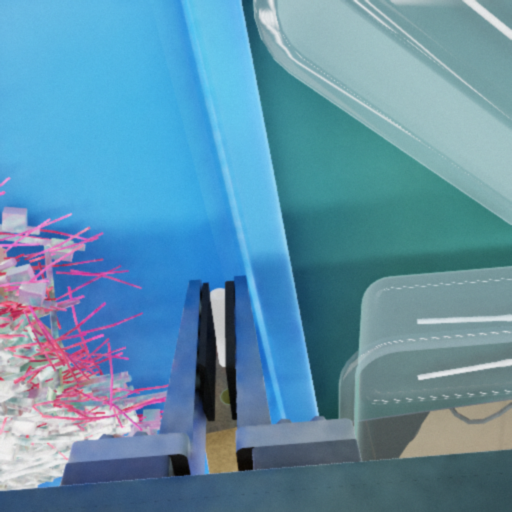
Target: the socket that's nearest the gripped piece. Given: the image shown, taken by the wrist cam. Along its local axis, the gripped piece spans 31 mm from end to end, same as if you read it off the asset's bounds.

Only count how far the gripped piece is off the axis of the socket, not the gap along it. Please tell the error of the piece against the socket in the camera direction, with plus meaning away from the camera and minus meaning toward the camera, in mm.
-3.1 mm

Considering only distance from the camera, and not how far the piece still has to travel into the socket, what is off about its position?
It is too close to the camera

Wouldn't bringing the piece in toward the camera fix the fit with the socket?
No
